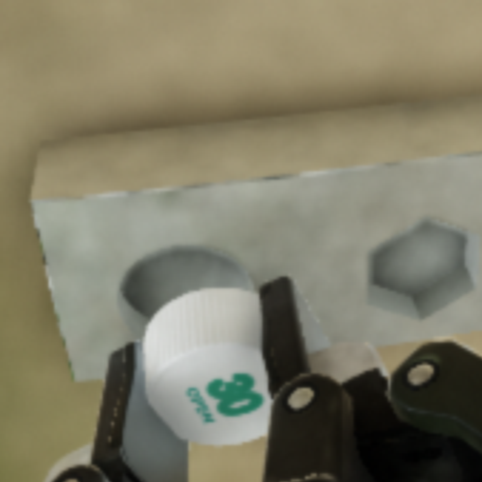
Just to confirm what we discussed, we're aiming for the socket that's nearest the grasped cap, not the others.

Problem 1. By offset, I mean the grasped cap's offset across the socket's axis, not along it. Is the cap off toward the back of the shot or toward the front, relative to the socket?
Toward the front
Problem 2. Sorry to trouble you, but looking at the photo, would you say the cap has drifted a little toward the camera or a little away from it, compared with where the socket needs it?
toward
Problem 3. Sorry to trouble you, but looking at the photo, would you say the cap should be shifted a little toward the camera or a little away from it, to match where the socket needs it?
away
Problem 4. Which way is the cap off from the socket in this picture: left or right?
right
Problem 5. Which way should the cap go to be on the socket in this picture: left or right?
left
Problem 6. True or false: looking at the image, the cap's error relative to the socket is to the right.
True
